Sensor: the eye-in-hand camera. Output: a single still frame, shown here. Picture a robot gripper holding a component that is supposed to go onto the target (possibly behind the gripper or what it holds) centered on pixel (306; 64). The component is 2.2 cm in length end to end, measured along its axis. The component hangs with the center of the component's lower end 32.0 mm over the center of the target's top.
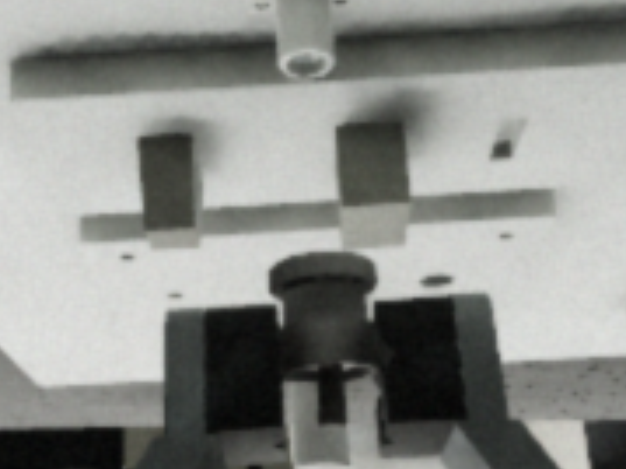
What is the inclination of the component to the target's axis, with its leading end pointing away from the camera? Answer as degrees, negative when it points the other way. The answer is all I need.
-2
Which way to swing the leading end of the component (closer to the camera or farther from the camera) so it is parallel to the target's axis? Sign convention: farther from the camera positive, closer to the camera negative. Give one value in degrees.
2
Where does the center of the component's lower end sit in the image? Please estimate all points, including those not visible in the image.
(321, 267)
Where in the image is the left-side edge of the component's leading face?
(268, 271)
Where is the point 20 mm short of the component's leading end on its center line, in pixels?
(331, 412)
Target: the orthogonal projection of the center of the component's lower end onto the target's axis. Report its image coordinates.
(320, 268)
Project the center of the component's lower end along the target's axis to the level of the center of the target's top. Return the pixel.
(308, 64)
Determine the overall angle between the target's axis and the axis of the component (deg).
2°
